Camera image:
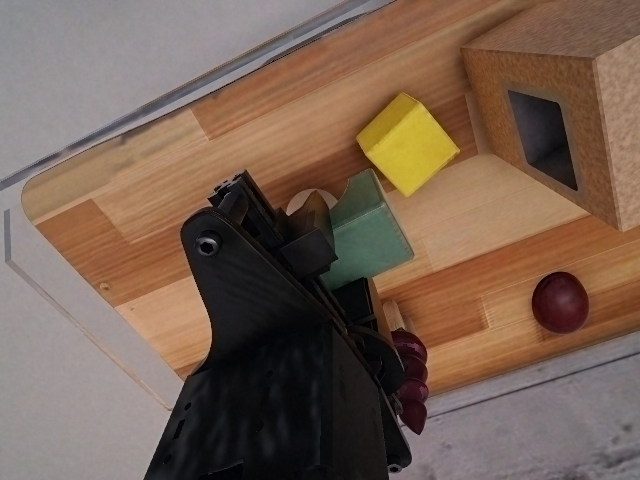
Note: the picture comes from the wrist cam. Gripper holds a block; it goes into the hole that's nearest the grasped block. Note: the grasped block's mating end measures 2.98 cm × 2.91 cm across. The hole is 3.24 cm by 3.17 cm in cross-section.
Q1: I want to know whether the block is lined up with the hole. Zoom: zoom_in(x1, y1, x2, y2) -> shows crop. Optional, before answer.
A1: zoom_in(300, 30, 640, 370)
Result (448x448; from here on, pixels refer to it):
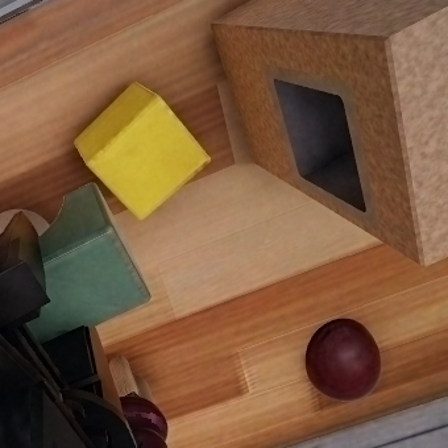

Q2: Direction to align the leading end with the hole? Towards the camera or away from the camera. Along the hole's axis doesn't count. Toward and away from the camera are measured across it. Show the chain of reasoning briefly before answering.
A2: Leading end at [123, 238], hole at [317, 142]
Gap along the axis ≈ 56.3 mm
Pushed straight in, it lands at [310, 144]
Its miss has a component of 6.5 px away from the camera
Scale that way ≈ 1.63 px/mm
Offset = 6.5 / 1.63 = 4.0 mm
So: towards

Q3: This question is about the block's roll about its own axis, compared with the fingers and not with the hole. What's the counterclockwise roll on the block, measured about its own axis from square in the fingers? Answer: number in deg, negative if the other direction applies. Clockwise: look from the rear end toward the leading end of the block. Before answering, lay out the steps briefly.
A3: Across its leading end, its midline runs from [102, 200] to [141, 273]
Square in the fingers, that would run from [101, 197] to [143, 276]
So it's rolled about 8° clockwise
So: -8

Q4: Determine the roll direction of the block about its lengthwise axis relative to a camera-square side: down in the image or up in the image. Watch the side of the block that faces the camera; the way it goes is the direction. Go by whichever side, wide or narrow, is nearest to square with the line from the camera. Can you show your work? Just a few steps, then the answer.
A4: Across its leading end, its midline runs from [102, 200] to [141, 273]
Square to the camera, that would run from [101, 194] to [145, 283]
So it's rolled about 34° down in the image
So: down

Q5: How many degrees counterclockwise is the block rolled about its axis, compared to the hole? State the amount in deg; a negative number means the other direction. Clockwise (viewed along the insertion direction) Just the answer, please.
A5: -6

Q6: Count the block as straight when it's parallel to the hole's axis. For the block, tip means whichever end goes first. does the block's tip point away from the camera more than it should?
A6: no

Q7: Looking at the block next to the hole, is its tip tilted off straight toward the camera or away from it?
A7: Its tip is tilted off toward the camera.

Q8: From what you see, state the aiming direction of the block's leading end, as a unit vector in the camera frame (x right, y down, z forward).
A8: [0.87, -0.43, -0.25]

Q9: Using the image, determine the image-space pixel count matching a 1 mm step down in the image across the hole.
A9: 3.8

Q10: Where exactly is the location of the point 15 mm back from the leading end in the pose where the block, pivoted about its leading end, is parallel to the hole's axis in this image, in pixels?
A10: [78, 261]

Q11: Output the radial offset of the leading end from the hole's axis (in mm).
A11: 4.0
